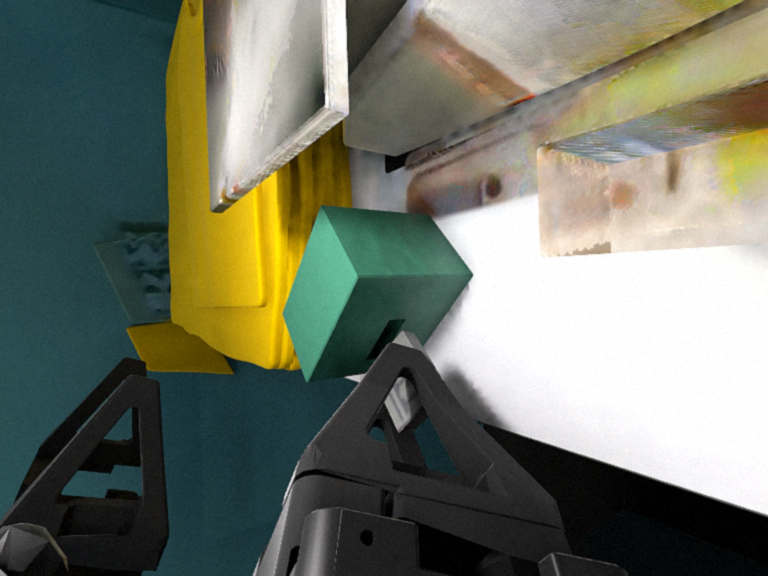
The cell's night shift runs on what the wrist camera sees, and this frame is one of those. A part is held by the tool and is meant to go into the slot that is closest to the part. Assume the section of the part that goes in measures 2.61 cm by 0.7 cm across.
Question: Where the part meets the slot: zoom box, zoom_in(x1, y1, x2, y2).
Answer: zoom_in(310, 280, 470, 440)
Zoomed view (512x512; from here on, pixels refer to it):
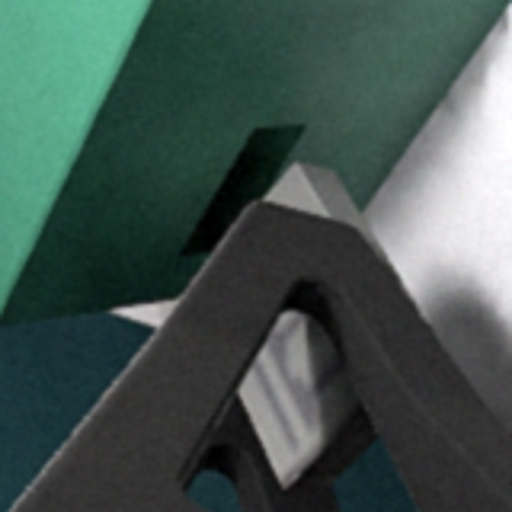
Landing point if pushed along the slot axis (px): (245, 201)

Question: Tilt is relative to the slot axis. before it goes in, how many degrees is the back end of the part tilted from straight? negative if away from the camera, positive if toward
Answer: +6°

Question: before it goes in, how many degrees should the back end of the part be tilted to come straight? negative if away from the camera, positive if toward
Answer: -6°
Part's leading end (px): (258, 226)
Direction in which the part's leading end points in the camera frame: [-0.37, -0.66, 0.66]
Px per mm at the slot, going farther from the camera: 3.6
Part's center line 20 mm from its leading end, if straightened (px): (322, 352)

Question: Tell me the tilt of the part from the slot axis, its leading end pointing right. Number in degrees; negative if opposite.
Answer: 0
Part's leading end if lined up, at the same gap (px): (253, 218)
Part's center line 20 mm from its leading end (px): (318, 346)
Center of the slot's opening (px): (240, 192)

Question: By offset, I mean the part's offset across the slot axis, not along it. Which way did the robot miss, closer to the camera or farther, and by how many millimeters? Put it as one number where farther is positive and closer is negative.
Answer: +2.8 mm

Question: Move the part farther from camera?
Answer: No

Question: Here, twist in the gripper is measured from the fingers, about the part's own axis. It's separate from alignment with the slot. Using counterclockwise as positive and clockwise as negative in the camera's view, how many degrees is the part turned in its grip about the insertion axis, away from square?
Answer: -16°

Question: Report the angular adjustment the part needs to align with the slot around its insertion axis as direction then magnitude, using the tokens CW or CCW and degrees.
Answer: CCW 16

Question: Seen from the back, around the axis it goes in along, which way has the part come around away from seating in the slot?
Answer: Clockwise
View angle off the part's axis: 57°
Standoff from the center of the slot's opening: 4.4 mm
